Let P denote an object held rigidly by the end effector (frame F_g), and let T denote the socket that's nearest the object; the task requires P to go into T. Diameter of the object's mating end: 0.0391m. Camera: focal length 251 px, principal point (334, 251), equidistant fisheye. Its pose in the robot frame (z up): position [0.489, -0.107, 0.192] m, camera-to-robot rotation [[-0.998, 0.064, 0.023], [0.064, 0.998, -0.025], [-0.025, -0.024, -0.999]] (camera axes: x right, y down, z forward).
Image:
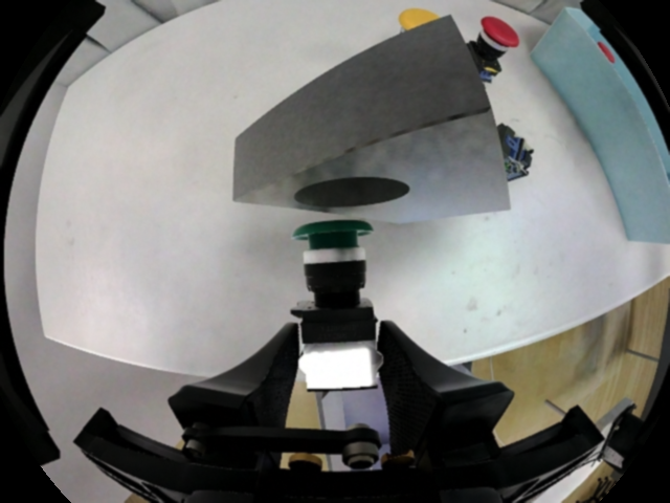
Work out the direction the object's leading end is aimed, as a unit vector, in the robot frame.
[-0.01, -1.00, -0.01]
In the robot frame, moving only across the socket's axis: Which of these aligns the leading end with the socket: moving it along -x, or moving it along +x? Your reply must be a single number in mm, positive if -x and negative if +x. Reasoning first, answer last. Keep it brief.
Move right ≈ 8.8 mm, along [-1.00, 0.00, 0.01]
Move farther from the camera ≈ -25.3 mm, along [-0.01, 0.00, -1.00]
x: 8.8 × -1.0 + -25.3 × -0.01 = -8.5 mm
Answer: +8.5
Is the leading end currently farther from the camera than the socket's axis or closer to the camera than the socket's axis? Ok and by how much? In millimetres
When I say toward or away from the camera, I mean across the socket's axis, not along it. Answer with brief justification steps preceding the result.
Leading end at (332, 223), socket at (352, 195)
Gap along the axis ≈ 6.9 mm
Pushed straight in, it lands at (331, 209)
Its miss has a component of 12.7 px farther from the camera
Scale that way ≈ 0.5 px/mm
Offset = 12.7 / 0.5 = 25.4 mm
Answer: Farther, 25.4 mm
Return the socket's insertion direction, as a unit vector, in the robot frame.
[0.00, -1.00, 0.00]
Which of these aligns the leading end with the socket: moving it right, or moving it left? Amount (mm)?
Right, 8.8 mm
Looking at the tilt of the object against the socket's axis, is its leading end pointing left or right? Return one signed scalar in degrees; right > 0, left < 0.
0
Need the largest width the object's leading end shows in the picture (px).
73 px
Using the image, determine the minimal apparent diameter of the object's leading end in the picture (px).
11 px
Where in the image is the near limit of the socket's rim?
(354, 177)
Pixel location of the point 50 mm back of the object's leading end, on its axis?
(338, 328)
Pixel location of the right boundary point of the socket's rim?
(408, 192)
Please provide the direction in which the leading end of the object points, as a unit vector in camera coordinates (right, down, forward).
[-0.06, -1.00, 0.03]
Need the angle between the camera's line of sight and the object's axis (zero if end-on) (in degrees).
82°
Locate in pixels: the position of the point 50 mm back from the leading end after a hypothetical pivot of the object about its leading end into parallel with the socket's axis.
(339, 328)
